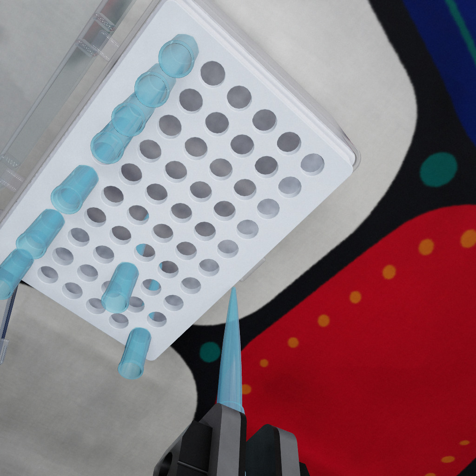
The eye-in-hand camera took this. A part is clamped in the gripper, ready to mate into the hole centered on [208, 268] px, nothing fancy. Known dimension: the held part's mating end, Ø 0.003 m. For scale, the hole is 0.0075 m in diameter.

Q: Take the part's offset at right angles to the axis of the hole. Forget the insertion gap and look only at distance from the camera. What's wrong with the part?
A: Too far from the camera.
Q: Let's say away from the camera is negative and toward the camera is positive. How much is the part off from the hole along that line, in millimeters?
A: -5.5 mm
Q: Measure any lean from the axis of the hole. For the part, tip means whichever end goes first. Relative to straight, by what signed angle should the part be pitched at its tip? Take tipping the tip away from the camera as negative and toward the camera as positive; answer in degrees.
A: -6°
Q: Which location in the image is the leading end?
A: (233, 288)
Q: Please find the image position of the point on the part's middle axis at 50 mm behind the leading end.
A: (229, 404)
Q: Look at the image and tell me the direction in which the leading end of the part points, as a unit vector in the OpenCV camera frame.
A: [0.02, -0.55, 0.83]
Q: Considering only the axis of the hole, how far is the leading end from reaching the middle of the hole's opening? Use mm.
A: 3.5 mm
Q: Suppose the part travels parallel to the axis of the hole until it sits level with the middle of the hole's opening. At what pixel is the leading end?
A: (233, 283)
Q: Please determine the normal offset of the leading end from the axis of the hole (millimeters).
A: 11.2 mm
